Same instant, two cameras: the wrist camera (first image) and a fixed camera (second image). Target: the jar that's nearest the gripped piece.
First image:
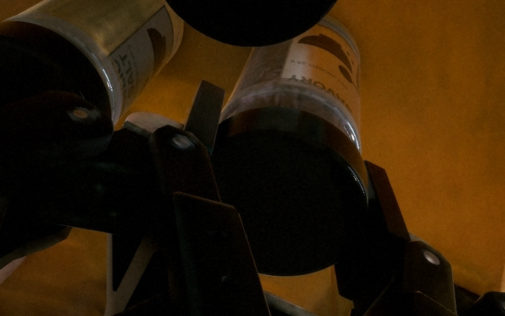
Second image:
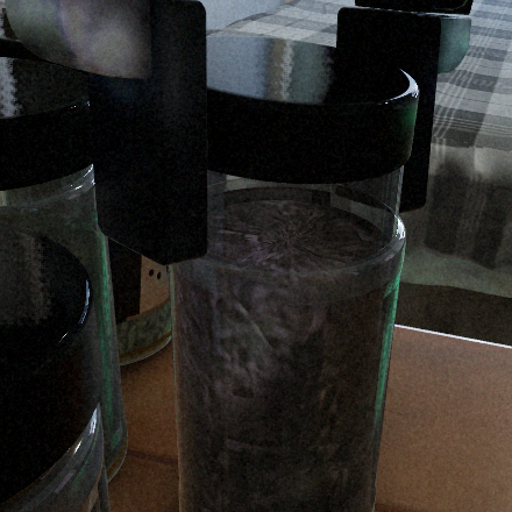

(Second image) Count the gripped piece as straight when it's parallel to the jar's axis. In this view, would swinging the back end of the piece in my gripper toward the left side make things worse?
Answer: No

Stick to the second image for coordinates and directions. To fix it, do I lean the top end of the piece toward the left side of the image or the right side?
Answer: Left side

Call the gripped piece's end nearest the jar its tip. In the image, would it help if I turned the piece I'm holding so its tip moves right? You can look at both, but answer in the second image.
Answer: Yes

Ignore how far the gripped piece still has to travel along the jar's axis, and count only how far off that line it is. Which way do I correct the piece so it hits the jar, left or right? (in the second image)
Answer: right

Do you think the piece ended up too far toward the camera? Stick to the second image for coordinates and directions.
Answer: No
